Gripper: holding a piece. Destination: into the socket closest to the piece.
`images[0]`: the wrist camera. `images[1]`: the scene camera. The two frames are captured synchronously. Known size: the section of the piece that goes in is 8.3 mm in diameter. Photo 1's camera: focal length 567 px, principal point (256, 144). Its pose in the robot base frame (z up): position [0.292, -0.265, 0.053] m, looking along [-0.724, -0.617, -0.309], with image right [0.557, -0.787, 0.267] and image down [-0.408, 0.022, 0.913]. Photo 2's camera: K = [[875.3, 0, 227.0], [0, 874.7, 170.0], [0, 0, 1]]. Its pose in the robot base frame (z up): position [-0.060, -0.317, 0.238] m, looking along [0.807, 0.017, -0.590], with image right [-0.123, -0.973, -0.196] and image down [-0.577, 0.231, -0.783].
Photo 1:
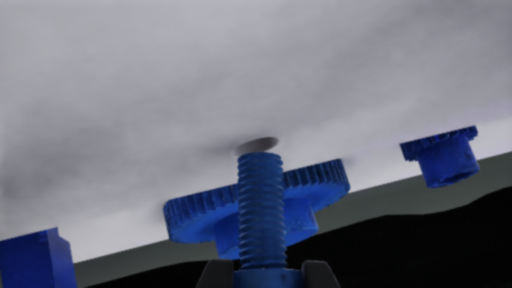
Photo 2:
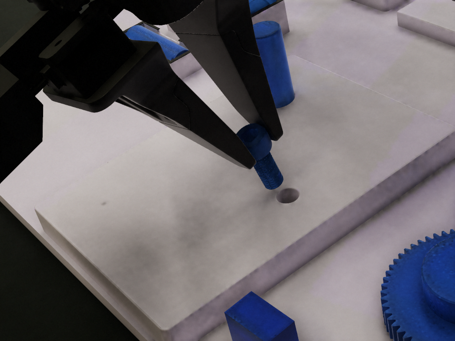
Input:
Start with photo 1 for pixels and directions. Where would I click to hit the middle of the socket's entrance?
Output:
(255, 148)
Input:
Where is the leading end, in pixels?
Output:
(260, 159)
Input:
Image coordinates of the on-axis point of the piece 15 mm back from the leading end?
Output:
(263, 242)
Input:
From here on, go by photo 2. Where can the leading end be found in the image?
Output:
(274, 182)
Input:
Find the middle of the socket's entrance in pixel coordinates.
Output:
(287, 195)
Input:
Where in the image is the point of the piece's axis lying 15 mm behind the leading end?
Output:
(261, 157)
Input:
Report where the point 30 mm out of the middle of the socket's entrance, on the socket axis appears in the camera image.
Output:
(275, 134)
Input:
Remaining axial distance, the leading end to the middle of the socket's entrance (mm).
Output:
4.2 mm
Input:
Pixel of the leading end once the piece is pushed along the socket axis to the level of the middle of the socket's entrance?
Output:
(275, 190)
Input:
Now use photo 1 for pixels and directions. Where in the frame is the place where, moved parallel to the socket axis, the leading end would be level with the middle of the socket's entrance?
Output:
(253, 137)
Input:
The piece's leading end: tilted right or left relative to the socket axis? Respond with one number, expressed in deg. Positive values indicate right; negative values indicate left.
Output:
14
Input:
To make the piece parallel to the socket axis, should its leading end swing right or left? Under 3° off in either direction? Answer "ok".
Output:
left
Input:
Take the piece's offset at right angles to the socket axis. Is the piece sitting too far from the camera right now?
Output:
No
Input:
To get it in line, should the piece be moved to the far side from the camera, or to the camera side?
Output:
To the far side from the camera, 6.4 mm.
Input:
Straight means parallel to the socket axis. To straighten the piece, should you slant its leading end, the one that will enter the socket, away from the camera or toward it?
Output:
toward
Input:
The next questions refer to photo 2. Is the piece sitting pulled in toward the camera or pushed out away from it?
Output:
Pushed out away from the camera, 4.8 mm.
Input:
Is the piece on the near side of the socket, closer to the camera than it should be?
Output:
No
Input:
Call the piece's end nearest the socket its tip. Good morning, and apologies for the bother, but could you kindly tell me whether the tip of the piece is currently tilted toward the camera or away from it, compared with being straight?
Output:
Away
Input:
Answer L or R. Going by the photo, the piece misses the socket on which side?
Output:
L
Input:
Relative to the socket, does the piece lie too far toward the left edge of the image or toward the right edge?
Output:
It lies too far toward the left edge.
